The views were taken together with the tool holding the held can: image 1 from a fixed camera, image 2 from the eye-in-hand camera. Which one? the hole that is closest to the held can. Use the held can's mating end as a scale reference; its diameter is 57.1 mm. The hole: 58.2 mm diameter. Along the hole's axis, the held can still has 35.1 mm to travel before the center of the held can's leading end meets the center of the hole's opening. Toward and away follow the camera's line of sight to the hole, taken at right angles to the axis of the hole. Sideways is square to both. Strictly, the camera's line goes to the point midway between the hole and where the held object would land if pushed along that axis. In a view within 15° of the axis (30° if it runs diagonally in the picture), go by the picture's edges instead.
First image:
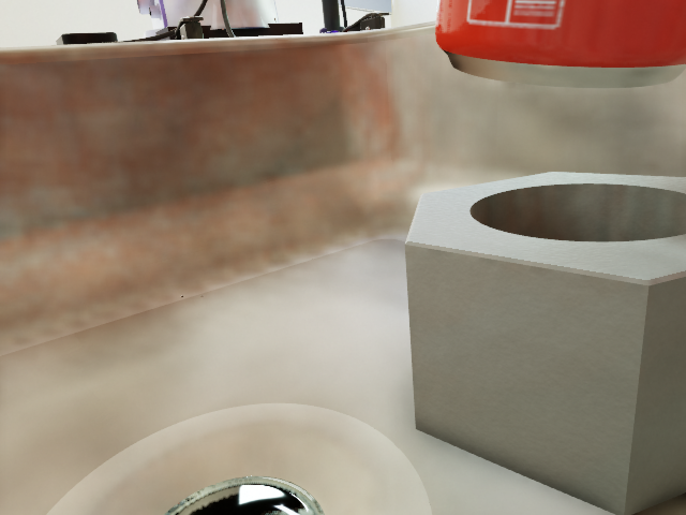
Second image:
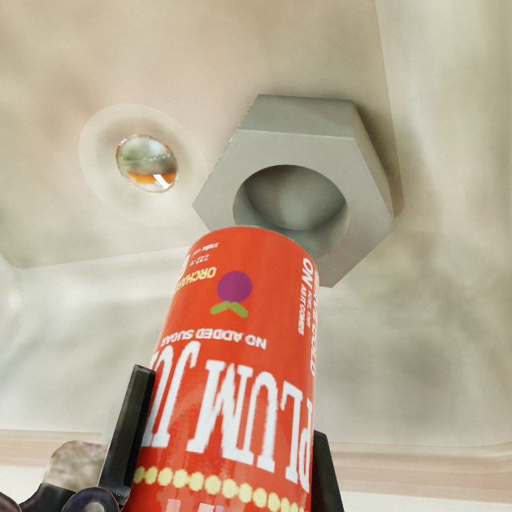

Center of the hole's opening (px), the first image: (583, 207)
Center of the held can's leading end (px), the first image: (556, 69)
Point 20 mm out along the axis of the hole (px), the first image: (588, 129)
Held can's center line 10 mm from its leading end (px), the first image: (566, 21)
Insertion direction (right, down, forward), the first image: [0.10, 0.94, 0.33]
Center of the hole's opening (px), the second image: (289, 216)
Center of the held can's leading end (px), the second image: (253, 262)
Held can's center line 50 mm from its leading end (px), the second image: (232, 375)
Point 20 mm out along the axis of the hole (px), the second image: (284, 240)
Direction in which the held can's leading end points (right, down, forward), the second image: [0.16, -0.68, 0.72]
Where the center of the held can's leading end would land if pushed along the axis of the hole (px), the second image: (266, 217)
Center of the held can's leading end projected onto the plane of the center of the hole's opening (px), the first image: (551, 216)
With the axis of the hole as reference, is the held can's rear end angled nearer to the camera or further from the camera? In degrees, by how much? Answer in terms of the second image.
Further, 10.6 degrees
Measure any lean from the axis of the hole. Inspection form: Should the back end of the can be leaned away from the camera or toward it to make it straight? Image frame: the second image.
The back end should be leaned 10.6° toward the camera.
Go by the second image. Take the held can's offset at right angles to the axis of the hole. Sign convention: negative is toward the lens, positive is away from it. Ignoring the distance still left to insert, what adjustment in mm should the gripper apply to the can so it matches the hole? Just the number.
-4
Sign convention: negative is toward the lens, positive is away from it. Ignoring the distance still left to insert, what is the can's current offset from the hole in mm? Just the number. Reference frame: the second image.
4
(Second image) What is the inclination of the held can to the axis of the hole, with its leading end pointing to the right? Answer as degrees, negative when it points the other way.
-4.1
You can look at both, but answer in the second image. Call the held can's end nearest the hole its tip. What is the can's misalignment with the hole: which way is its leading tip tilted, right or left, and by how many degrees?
Left, 4.1 degrees
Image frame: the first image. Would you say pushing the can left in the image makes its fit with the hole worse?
Yes
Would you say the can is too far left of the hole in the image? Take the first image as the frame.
Yes
